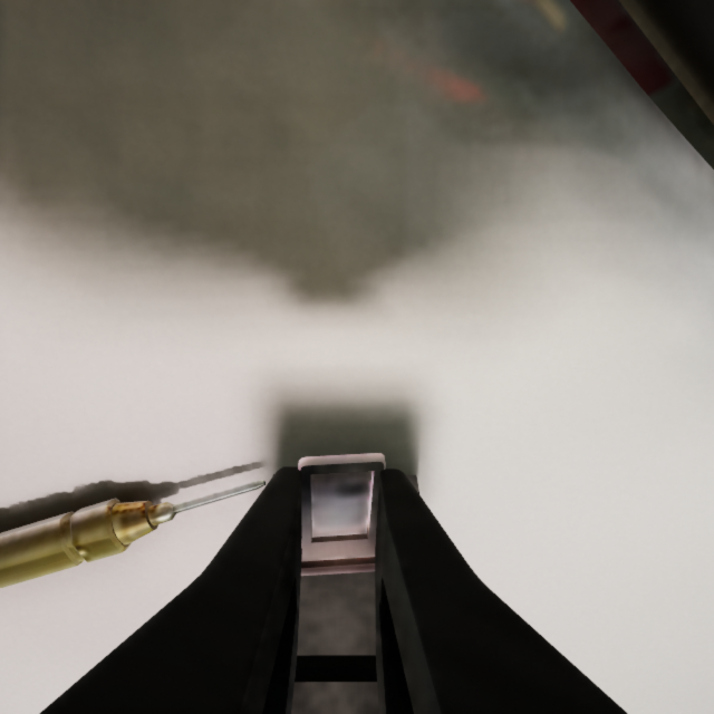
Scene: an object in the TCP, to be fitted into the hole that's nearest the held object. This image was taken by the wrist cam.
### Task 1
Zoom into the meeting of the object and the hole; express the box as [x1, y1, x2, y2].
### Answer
[130, 334, 510, 714]
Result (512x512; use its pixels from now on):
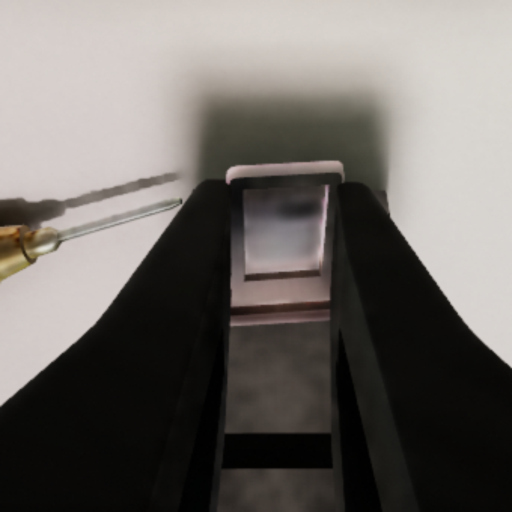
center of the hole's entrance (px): (295, 450)
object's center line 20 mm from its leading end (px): (274, 176)
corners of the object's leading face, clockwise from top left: (209, 311), (349, 302), (352, 320), (209, 329)
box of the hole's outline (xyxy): [218, 432, 373, 469]
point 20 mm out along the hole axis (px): (302, 328)
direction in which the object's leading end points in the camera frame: [0.02, 0.83, 0.55]
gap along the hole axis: 19.0 mm
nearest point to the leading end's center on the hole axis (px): (301, 335)
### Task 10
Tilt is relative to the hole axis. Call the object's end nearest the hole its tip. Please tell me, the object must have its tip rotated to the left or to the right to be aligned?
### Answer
To the left.
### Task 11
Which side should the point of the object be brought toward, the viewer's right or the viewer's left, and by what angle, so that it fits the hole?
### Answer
The viewer's left, 3.3°
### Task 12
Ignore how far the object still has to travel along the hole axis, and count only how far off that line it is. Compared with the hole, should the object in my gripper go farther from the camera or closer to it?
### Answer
It should go closer to the camera.
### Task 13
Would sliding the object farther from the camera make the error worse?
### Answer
Yes
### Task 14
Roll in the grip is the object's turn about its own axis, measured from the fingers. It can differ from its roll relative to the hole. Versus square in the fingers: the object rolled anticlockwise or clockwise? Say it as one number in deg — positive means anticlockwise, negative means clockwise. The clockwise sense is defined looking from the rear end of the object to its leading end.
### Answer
3.7
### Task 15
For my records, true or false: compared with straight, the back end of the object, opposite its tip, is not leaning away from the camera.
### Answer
True
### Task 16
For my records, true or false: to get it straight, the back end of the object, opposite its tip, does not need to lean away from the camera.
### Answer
False
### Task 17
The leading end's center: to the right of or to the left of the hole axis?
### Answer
left
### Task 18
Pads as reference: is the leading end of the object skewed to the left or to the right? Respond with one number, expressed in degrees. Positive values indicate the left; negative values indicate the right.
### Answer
-3.1
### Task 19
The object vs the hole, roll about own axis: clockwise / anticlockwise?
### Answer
anticlockwise
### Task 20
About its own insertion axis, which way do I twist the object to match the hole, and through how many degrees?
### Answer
Clockwise, through 2.2 degrees.
